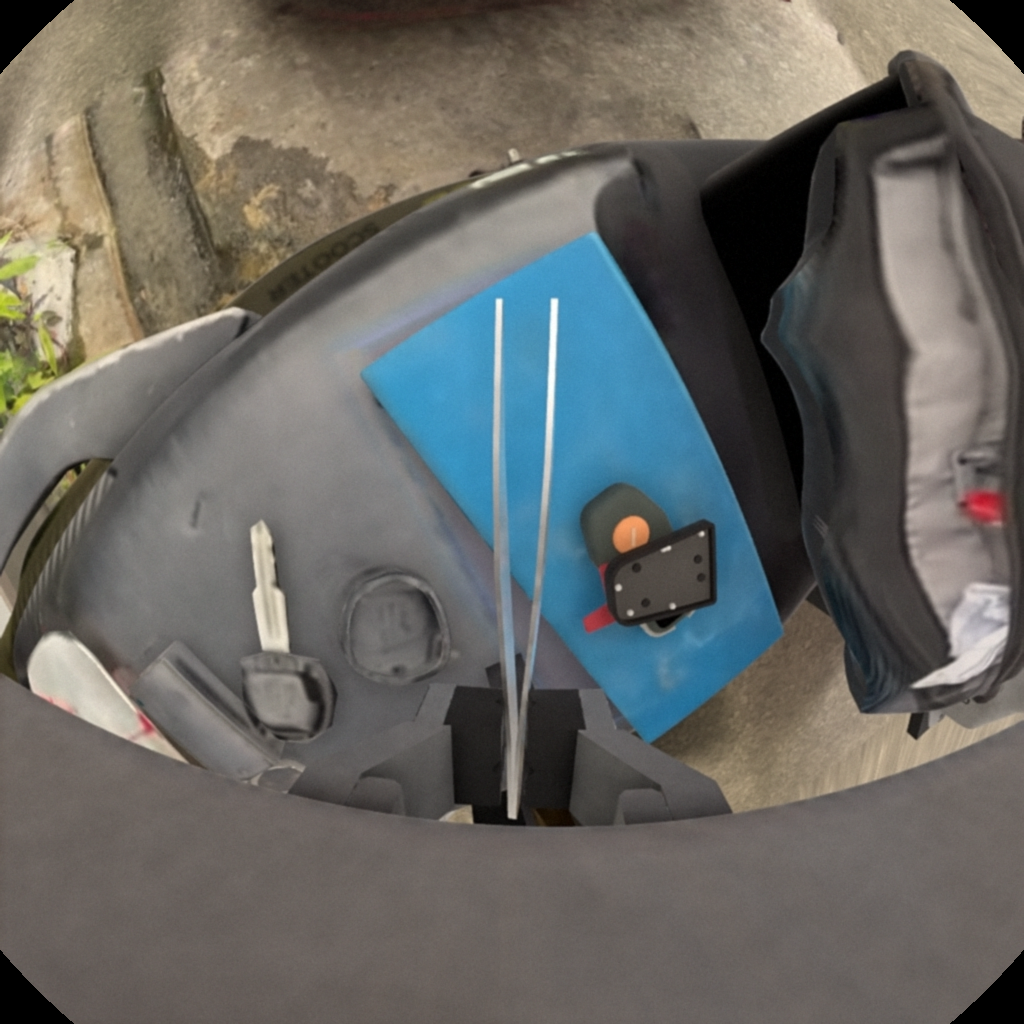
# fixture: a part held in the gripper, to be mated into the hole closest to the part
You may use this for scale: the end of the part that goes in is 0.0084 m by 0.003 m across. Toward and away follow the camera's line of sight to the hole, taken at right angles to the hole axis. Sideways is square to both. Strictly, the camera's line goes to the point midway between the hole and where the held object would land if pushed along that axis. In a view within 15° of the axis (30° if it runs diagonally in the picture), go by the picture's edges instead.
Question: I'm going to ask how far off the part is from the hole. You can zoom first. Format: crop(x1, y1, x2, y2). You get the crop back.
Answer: crop(400, 730, 620, 950)
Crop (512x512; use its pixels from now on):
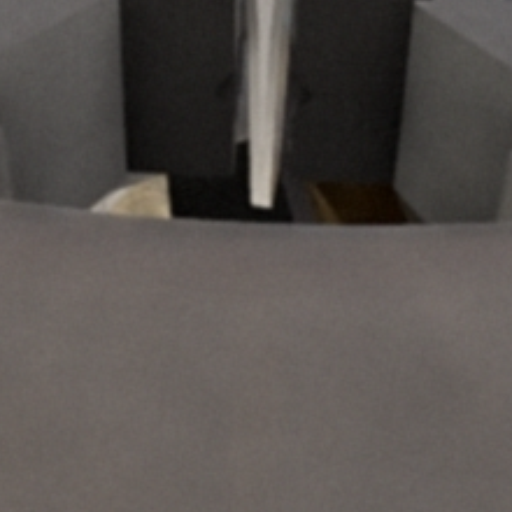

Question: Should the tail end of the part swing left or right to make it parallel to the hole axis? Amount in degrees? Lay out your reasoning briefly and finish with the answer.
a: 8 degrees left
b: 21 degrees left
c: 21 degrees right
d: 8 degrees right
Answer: Leading end at (266, 187)
20 mm back along its center line: (269, 68)
If it were straight, that would be at (184, 81)
The difference has a component of 77.1 px right
At about 10.67 px/mm, that's 77.1 / 10.67 = 7.2 mm
Its tail end leans asin(7.2 / 20) = 21° that way, so its leading end points left
=> b

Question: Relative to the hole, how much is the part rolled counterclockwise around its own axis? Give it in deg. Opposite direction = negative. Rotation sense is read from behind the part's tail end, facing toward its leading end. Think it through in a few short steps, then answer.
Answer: Across its leading end, its midline runs from (257, 186) to (274, 188)
Matched to the hole, that would run from (257, 188) to (274, 186)
So it's rolled about 21° clockwise
=> -21

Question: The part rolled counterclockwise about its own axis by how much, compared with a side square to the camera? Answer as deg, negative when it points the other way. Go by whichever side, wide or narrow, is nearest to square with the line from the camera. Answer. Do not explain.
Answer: -8

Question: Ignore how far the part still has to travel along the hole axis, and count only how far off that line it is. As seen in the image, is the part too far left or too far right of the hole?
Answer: Too far left

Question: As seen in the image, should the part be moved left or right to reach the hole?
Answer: Right

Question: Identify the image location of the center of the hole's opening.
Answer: (363, 215)

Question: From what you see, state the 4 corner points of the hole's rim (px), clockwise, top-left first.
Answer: (312, 184), (382, 155), (418, 248), (342, 278)

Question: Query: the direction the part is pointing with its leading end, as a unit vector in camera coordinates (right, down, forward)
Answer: [-0.01, 0.95, 0.31]

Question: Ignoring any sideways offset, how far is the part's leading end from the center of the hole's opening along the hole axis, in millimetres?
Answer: 10.1 mm

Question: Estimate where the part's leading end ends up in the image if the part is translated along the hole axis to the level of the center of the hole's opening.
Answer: (300, 230)
